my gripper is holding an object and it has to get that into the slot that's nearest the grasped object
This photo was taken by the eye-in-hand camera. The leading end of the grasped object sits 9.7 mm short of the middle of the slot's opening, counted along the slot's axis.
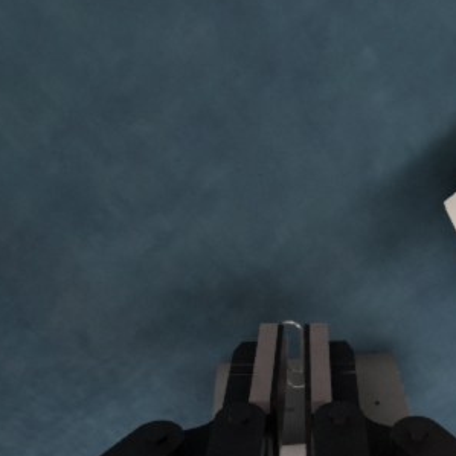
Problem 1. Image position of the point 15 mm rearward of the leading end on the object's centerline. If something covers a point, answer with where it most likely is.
[294, 354]

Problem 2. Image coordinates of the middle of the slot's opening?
[281, 410]

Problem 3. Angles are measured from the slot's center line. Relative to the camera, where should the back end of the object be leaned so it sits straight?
Away from the camera

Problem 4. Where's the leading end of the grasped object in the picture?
[296, 386]

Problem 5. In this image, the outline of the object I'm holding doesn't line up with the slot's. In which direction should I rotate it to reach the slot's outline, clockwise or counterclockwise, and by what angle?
Counterclockwise, 20°.

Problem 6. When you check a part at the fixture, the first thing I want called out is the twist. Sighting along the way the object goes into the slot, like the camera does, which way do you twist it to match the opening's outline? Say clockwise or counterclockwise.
counterclockwise

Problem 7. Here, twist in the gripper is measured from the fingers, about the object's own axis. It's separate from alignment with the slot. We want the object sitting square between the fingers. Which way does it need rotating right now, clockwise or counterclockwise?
It needs rotating counterclockwise, by 16°.

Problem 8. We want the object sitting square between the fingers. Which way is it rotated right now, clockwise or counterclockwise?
Right now it's rotated clockwise, by 16°.

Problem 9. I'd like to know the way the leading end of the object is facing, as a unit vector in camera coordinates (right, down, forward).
[-0.03, 0.71, 0.71]

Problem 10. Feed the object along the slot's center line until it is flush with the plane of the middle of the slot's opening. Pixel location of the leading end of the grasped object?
[297, 410]

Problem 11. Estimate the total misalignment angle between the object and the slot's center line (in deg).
11
